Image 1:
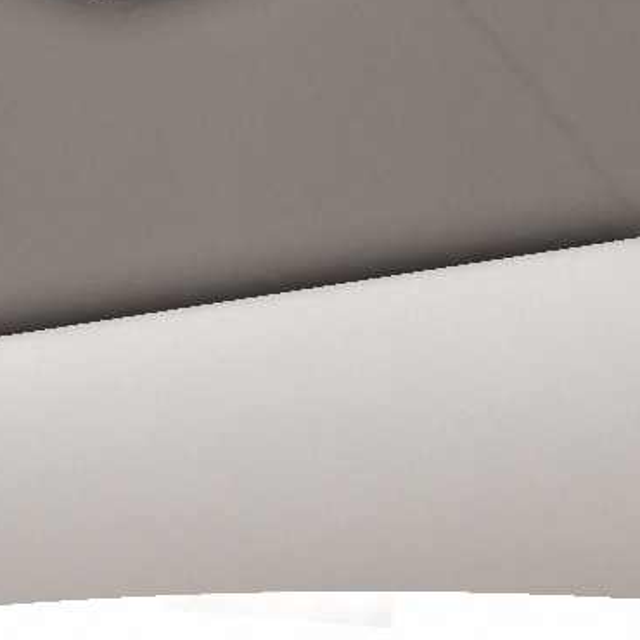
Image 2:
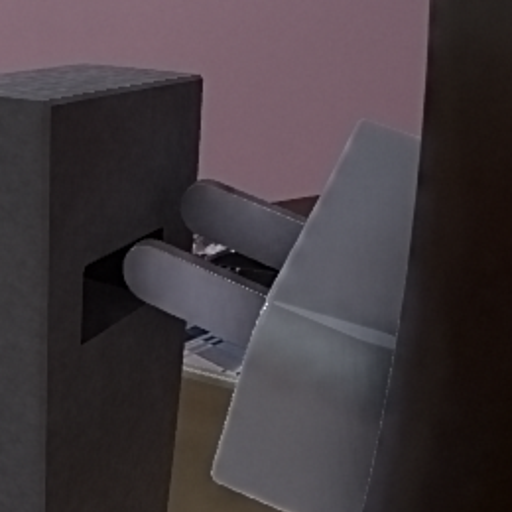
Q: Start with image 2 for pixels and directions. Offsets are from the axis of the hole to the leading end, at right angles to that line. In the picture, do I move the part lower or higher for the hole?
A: Move it lower in the picture.
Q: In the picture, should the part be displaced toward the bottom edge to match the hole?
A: Yes
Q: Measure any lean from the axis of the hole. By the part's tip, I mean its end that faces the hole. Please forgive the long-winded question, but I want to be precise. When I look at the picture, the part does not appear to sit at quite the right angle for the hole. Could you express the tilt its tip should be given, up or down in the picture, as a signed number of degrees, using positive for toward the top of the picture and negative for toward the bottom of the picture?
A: -7.4°
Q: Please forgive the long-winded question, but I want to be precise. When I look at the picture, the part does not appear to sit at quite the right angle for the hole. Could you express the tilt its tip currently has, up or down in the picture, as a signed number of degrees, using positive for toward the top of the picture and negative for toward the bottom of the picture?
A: +7.4°
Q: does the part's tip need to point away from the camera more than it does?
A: yes
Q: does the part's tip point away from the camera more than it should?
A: no
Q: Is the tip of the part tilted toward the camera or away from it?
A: toward
